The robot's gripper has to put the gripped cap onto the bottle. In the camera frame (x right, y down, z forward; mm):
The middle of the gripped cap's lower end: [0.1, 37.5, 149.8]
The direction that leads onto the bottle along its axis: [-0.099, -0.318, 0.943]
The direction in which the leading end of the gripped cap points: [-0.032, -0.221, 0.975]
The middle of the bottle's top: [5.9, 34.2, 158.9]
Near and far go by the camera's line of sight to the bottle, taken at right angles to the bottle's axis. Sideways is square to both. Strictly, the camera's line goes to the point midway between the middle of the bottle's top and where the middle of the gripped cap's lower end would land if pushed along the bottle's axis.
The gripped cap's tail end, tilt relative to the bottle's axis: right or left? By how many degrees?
3 degrees left
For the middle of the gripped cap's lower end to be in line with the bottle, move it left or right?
Right
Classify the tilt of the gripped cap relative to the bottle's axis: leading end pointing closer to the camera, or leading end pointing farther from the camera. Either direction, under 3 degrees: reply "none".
Farther
